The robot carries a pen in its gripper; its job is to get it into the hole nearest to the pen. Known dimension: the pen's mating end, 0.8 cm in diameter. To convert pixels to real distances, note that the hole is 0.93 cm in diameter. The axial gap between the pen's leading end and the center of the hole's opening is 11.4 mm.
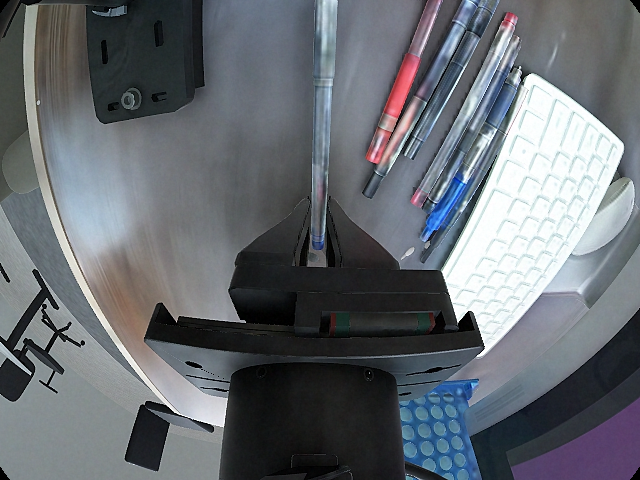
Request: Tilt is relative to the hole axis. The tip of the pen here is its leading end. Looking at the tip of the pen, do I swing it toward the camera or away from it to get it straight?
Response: Toward

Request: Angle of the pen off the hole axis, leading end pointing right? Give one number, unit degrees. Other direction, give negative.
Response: 18

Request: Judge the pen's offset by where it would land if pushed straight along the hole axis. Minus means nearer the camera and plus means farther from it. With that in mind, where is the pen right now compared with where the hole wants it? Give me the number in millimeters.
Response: -3 mm

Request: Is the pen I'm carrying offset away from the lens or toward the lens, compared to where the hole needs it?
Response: It's offset toward the lens.

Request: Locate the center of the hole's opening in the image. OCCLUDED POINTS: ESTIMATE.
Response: (312, 257)

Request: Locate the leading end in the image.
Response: (317, 247)

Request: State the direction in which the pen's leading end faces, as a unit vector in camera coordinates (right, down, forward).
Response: [-0.03, 0.79, 0.61]

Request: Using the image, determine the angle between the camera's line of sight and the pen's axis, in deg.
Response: 51 degrees

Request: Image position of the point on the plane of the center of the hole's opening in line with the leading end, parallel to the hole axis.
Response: (311, 259)

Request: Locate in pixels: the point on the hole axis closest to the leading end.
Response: (318, 244)
